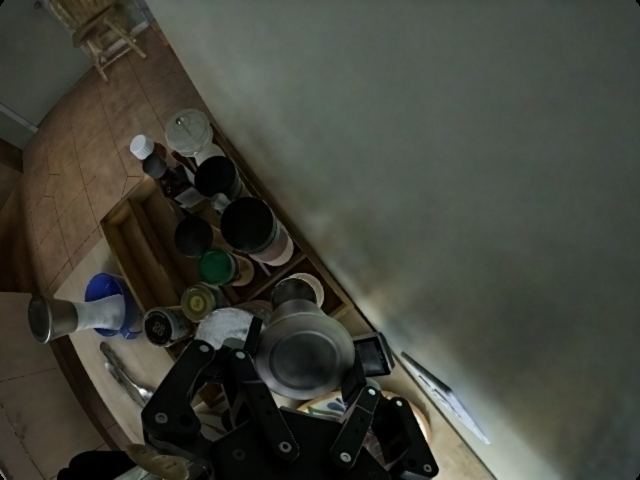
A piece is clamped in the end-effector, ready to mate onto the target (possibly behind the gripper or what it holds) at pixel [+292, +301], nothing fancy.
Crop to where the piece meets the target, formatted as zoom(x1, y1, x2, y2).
zoom(220, 250, 350, 380)
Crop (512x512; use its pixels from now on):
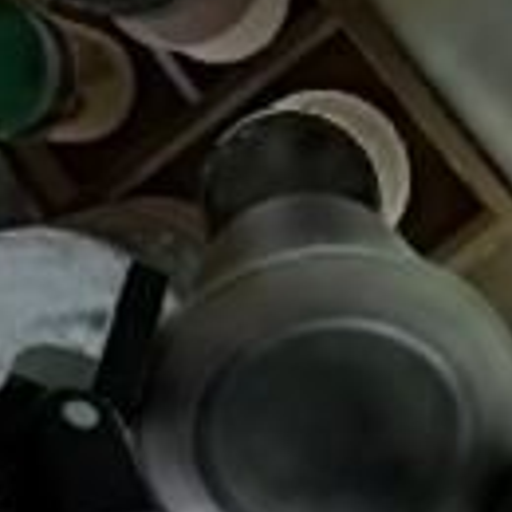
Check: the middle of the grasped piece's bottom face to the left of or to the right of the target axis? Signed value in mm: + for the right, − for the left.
7.6
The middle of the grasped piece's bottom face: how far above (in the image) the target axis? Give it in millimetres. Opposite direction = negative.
-18.4
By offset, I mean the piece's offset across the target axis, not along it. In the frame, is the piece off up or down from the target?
down
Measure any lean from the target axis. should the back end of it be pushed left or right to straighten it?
left
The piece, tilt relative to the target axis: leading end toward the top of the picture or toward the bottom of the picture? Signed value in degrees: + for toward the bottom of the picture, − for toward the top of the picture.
-13
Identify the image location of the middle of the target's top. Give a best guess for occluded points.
(287, 202)
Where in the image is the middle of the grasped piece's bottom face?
(308, 299)
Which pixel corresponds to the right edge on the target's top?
(377, 203)
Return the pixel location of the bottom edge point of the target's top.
(287, 292)
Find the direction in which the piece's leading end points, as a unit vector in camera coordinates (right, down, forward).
[-0.14, -0.07, 0.99]
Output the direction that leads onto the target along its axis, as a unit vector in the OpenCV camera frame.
[-0.01, 0.16, 0.99]
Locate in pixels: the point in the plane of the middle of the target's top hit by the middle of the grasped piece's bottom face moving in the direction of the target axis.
(318, 278)
